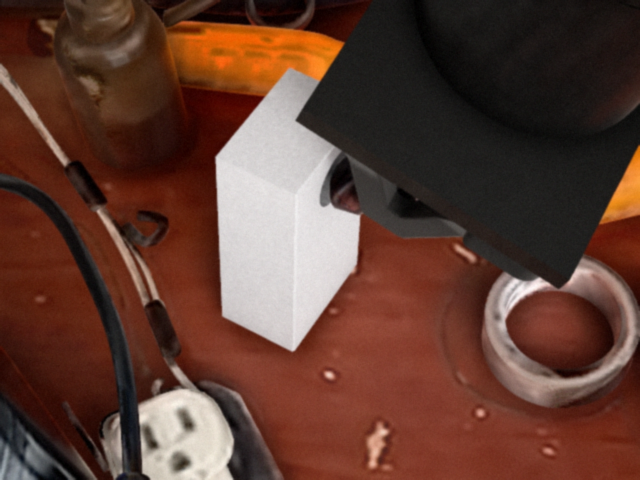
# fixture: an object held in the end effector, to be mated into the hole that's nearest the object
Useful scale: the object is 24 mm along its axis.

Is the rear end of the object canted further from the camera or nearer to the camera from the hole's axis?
Nearer

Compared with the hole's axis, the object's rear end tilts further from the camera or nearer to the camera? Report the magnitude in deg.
Nearer, 5°

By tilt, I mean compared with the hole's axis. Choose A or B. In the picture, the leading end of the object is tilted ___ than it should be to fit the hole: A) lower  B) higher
A

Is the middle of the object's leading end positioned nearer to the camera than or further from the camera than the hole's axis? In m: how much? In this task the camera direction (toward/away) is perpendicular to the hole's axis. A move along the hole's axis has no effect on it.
Nearer, 0.0016 m

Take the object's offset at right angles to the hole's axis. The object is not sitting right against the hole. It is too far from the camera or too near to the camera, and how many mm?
Too near to the camera, by 1.6 mm.

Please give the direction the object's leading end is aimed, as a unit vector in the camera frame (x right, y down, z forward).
[-0.88, -0.29, 0.37]

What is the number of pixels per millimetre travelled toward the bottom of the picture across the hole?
3.6

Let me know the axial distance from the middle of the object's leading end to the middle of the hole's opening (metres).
0.0017 m

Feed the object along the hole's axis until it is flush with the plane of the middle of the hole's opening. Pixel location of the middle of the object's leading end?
[334, 177]
